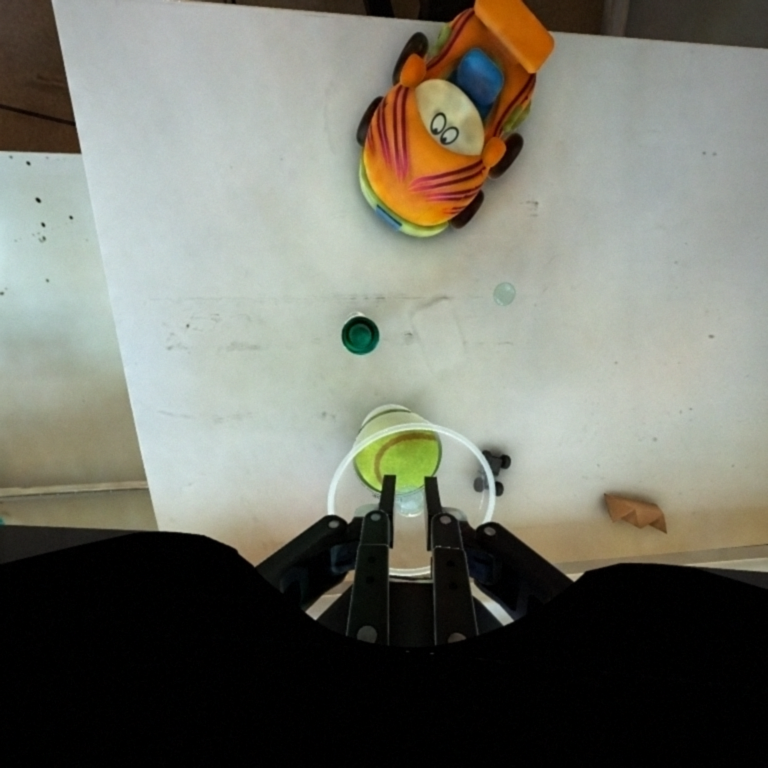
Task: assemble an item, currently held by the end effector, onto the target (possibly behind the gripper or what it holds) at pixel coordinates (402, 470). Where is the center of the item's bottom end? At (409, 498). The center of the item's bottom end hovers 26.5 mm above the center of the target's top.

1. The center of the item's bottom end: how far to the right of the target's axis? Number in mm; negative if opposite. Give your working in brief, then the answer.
Leading end at (409, 498), target at (402, 470)
Gap along the axis ≈ 26.5 mm
Pushed straight on, it lands at (402, 475)
Its miss has a component of 1.8 px to the left
Scale that way ≈ 1.47 px/mm
Offset = 1.8 / 1.47 = 1.2 mm
=> -1.2
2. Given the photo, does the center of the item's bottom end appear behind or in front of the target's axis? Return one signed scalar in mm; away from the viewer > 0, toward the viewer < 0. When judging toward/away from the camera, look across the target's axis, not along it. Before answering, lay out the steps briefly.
Leading end at (409, 498), target at (402, 470)
Gap along the axis ≈ 26.5 mm
Pushed straight on, it lands at (402, 475)
Its miss has a component of 4.3 px away from the viewer
Scale that way ≈ 1.31 px/mm
Offset = 4.3 / 1.31 = 3.3 mm
=> 3.3
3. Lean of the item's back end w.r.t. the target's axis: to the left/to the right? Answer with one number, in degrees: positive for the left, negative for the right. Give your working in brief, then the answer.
Leading end at (409, 498)
10 mm back along its center line: (409, 508)
If it were straight, that would be at (412, 508)
The difference has a component of 3.1 px to the left
At about 1.75 px/mm, that's 3.1 / 1.75 = 1.8 mm
Its back end leans asin(1.8 / 10) = 10° that way, so its leading end points to the right
=> 10
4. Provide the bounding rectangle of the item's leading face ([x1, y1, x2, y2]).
[392, 483, 425, 512]
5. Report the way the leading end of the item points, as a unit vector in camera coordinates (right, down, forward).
[0.08, -0.26, 0.96]
